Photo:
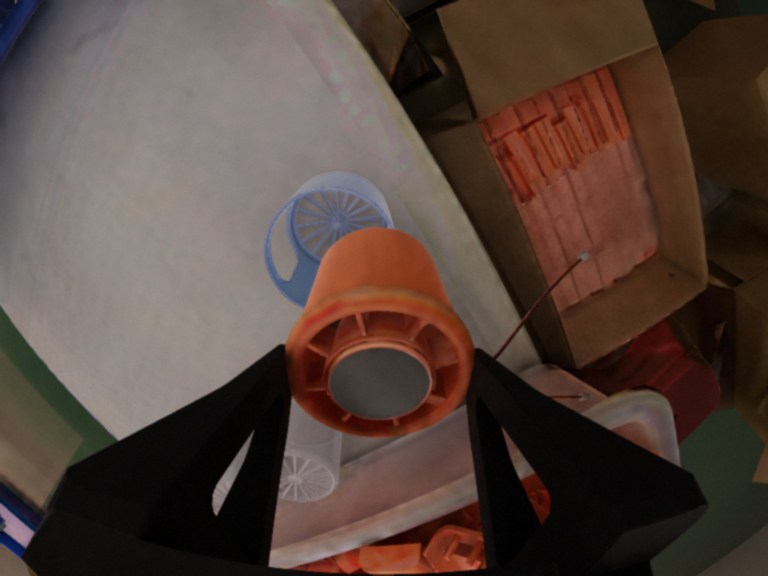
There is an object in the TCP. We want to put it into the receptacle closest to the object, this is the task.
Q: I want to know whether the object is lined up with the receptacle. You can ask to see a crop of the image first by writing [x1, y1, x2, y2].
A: [210, 130, 550, 470]
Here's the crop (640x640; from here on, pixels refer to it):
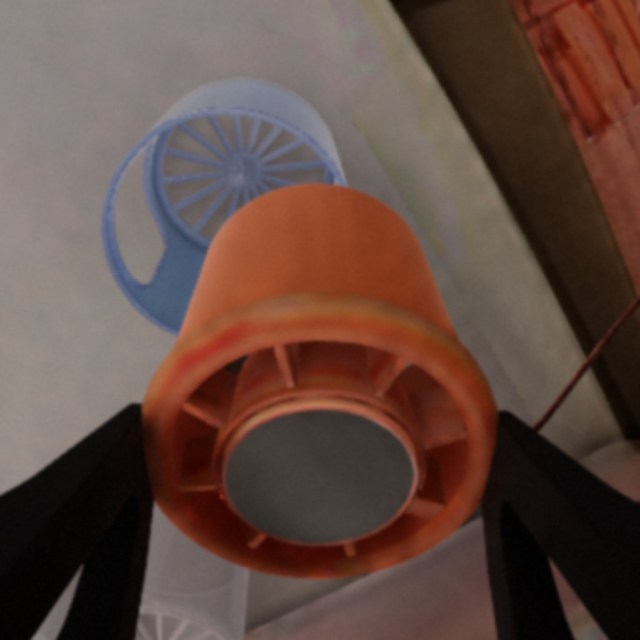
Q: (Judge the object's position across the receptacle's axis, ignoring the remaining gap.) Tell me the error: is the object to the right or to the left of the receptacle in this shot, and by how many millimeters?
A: To the right, 20.0 millimeters
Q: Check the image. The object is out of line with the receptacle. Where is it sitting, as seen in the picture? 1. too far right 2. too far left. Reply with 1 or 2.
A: 1
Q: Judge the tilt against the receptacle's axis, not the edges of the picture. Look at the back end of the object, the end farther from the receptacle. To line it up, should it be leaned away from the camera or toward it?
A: Toward it
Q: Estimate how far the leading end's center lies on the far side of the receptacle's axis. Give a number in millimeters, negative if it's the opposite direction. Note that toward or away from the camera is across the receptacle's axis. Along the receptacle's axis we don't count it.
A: 9.1
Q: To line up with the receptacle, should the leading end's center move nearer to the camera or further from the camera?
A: Nearer
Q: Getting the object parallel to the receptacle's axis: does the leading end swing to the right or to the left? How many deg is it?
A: 0.5° left
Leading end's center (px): (315, 288)
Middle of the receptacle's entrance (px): (226, 235)
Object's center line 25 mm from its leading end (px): (317, 354)
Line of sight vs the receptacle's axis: 20.7°
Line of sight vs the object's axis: 29.8°
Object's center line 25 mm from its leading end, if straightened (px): (319, 343)
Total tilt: 5.6°
